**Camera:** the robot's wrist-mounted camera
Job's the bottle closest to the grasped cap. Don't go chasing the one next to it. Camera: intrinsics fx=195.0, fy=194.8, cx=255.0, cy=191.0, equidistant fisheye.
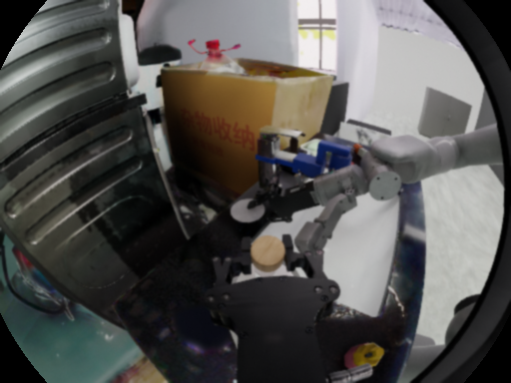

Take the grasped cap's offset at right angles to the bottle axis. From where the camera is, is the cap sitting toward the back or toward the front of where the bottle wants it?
front

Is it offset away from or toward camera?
Toward

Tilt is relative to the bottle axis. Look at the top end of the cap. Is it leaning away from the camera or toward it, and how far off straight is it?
Toward the camera, 9 degrees

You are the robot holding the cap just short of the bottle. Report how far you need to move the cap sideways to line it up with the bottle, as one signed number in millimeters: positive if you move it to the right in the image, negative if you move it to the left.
-1.7 mm

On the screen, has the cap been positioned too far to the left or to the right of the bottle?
It has been positioned too far to the right.
